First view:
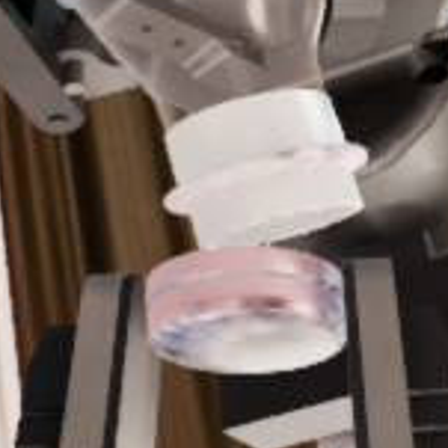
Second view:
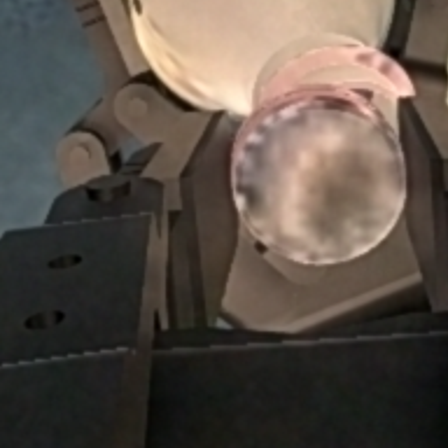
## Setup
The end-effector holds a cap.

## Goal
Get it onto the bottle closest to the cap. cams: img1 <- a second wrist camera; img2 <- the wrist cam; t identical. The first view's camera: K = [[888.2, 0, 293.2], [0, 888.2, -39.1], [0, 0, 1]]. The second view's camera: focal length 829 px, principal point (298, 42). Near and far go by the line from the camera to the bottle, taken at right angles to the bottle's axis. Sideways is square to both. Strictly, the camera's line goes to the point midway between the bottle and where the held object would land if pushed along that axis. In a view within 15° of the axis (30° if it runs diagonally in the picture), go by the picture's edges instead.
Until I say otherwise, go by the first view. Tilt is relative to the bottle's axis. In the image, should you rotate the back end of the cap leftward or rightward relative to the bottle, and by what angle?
Rightward, 12°
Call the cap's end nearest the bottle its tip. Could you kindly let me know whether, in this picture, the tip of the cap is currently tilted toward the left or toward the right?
The tip is tilted toward the right.
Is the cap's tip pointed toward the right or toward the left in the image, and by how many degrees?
Toward the right, 12°
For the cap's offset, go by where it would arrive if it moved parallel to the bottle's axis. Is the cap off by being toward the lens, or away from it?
Toward the lens, 0.7 mm.
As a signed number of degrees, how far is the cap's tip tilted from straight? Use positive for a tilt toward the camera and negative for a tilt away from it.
-16°
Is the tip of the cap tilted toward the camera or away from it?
away
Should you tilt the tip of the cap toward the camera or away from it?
toward
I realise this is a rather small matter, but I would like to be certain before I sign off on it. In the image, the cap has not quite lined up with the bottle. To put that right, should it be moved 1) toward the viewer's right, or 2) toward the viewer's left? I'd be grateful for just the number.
1
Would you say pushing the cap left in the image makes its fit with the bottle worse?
Yes
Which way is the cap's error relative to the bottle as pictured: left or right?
Left
